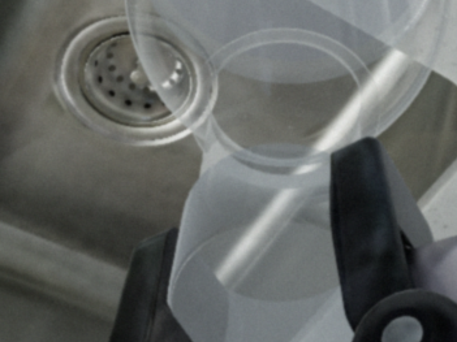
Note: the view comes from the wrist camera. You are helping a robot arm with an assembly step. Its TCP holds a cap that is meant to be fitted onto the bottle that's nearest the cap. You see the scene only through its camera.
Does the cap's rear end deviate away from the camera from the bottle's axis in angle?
No
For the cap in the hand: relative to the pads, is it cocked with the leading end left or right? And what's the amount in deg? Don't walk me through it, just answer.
Right, 0.7 degrees
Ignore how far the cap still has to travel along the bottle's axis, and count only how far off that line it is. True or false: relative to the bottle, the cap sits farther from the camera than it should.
True
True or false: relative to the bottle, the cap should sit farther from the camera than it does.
False
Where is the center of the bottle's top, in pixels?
(284, 117)
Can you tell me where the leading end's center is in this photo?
(280, 226)
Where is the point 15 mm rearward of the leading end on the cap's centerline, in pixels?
(278, 293)
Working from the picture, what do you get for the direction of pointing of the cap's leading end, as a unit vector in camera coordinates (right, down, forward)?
[-0.04, -0.44, 0.90]
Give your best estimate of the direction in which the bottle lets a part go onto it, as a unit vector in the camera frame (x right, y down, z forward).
[-0.03, -0.53, 0.85]
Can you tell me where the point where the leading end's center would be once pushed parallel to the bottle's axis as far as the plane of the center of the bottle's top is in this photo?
(283, 134)
